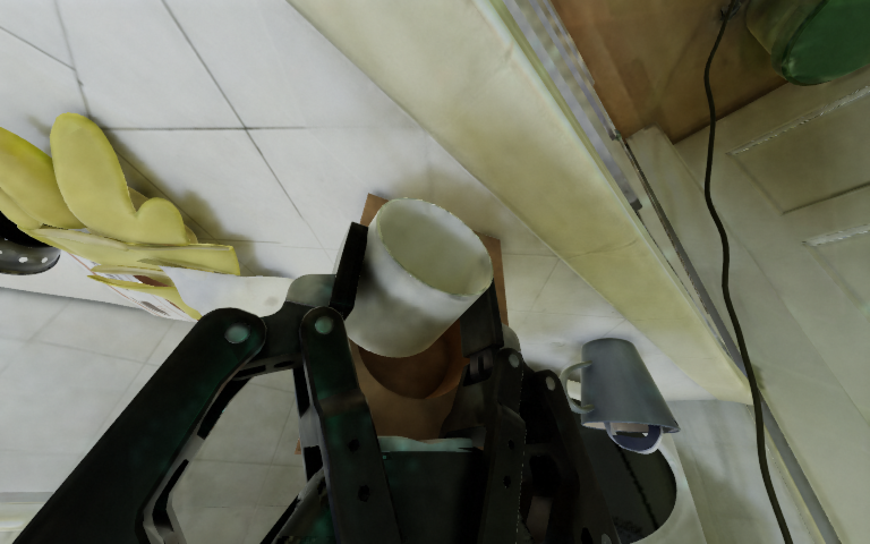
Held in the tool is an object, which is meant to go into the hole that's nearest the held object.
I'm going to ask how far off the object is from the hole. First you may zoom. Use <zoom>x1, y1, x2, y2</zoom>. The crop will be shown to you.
<zoom>220, 190, 510, 480</zoom>
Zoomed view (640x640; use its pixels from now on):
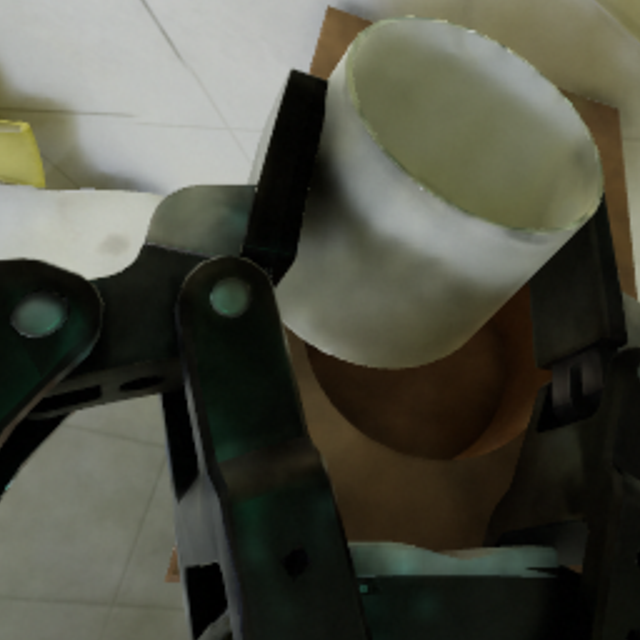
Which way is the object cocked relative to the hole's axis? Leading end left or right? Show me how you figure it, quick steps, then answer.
Leading end at [374, 254]
50 mm back along its center line: [480, 128]
If it were straight, that would be at [451, 147]
The difference has a component of 31.1 px right
At about 5.31 px/mm, that's 31.1 / 5.31 = 5.9 mm
Its rear end leans asin(5.9 / 50) = 7° that way, so its leading end points left
So: left
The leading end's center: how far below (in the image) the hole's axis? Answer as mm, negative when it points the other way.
-12.6
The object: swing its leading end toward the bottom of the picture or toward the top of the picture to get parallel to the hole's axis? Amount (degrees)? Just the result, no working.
up, 7°
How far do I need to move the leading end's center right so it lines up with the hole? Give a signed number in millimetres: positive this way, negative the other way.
20.0
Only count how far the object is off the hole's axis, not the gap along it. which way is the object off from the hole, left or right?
left
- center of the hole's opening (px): [440, 323]
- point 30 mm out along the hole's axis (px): [491, 284]
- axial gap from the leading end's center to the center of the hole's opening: 6.9 mm
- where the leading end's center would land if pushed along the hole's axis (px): [367, 264]
